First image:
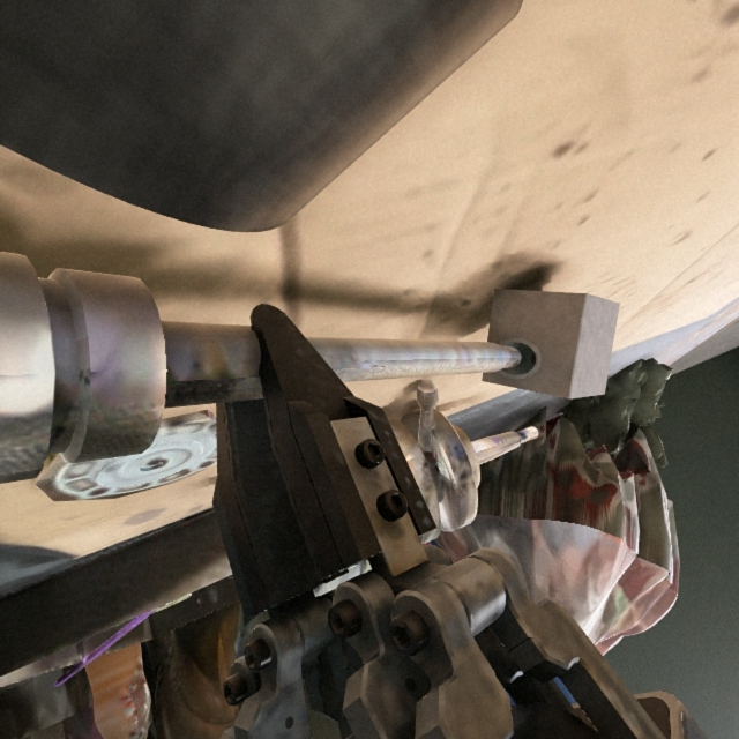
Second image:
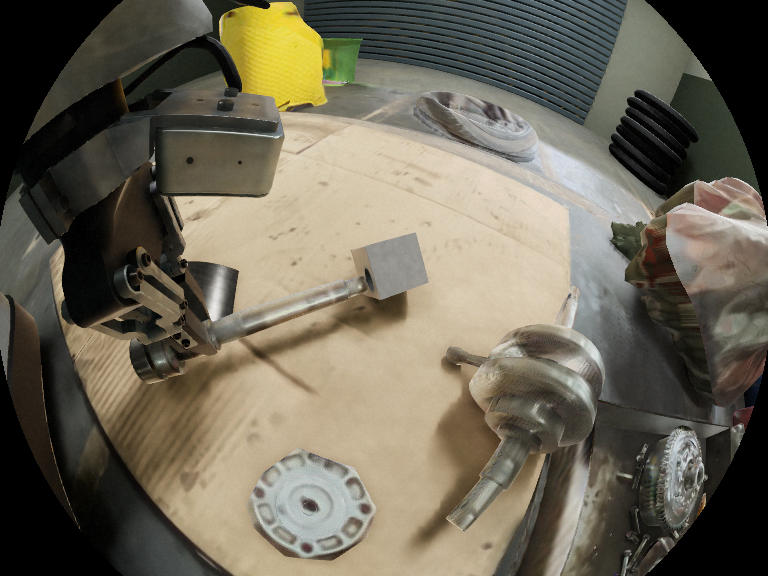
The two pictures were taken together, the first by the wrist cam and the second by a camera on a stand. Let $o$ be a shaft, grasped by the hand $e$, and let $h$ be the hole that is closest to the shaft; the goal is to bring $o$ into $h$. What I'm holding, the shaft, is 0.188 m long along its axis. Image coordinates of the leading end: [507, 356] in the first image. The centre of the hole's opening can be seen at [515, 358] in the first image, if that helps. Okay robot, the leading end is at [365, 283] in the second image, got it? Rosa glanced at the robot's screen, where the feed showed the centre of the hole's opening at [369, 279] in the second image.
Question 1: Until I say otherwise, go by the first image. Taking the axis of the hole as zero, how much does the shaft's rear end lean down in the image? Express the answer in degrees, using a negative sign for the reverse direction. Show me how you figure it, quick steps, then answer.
Leading end at [507, 356]
50 mm back along its center line: [440, 358]
If it were straight, that would be at [438, 355]
The difference has a component of 3.4 px down in the image
At about 2.89 px/mm, that's 3.4 / 2.89 = 1.2 mm
Its rear end leans asin(1.2 / 50) = 1° that way, so its leading end points up in the image
Final answer: 1
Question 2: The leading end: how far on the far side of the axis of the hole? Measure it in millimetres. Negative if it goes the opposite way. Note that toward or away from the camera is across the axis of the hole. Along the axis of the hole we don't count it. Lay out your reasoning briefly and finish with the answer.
The first image: leading end at [507, 356], hole at [515, 358]
The second image: leading end at [365, 283], hole at [369, 279]
Let g be the gap along the axis, d the offset away from the first image's camera, and s the offset downward in the first image
s ≈ -0.7 mm
In the first image it looks 3.2 mm out along the axis: 0.45 g + 0.89 d = 3.2
In the second image it looks 3.6 mm out along the axis: 0.96 g - 0.29 s = 3.6
Solving: g = 3.5 mm, d = 1.8 mm
Final answer: 1.8
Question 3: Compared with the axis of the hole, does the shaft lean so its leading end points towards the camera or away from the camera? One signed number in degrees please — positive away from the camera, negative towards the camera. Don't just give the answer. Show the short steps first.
If it were straight, the shaft would be seen about 27° from end-on
It's seen about 27° from end-on
Its rear end leans 27 - 27 = 0°
Final answer: 0
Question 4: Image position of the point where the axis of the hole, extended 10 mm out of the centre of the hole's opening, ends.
[503, 358]
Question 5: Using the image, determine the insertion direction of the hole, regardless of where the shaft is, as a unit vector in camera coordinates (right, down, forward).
[0.69, -0.01, 0.73]
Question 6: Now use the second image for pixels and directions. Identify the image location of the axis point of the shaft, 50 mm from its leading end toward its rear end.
[300, 304]
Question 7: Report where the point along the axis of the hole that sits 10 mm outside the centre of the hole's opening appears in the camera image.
[356, 283]
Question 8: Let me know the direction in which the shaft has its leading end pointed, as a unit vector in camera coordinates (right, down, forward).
[0.89, -0.29, 0.35]
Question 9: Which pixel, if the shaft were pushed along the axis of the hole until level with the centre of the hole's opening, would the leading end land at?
[369, 282]
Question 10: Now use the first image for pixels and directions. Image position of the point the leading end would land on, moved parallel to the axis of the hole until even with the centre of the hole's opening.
[511, 357]
